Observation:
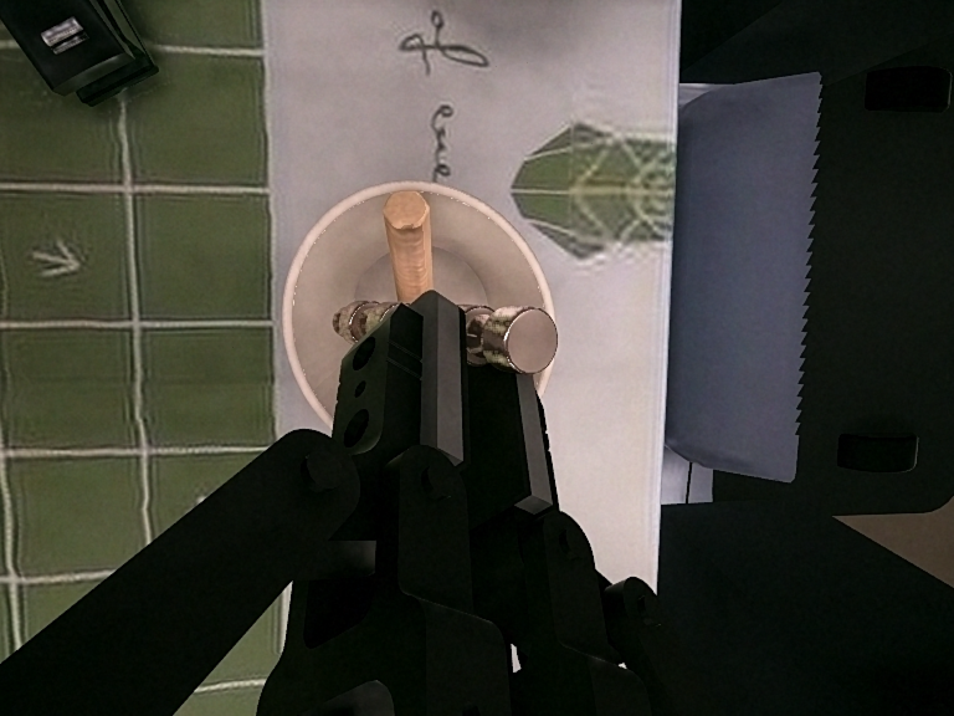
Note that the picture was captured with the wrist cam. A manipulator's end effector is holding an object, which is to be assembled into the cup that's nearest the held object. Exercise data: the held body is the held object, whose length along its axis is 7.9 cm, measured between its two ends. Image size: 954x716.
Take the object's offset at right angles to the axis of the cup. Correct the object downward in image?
Yes
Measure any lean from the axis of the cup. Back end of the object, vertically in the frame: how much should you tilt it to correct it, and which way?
2°, down
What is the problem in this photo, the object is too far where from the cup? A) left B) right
A
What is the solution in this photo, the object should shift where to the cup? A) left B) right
B
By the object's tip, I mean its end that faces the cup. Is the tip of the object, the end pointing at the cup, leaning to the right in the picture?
No
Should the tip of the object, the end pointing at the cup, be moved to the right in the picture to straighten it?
Yes
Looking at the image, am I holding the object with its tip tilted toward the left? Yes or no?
Yes
